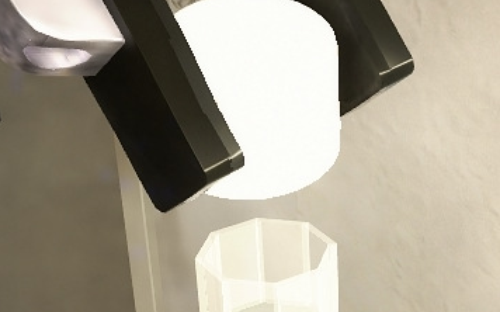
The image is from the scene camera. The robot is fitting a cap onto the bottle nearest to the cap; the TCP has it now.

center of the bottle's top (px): (265, 250)
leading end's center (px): (250, 143)
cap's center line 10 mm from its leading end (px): (247, 92)
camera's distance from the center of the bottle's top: 21.8 cm
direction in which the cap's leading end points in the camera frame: [-0.02, 0.71, 0.71]
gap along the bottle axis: 17.9 mm
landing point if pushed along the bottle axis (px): (255, 238)
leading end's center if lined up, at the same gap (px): (261, 153)
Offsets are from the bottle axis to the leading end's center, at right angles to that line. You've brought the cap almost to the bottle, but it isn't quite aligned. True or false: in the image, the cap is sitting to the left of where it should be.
True
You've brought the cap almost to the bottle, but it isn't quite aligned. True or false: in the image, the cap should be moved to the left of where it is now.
False
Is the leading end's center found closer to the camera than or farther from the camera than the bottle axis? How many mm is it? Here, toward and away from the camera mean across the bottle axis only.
4.1 mm farther
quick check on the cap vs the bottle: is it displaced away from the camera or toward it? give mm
away from the camera, 4.1 mm
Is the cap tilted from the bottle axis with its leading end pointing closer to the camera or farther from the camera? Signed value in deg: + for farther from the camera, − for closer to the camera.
12
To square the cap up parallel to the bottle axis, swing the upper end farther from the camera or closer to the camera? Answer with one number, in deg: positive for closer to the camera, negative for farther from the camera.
-12
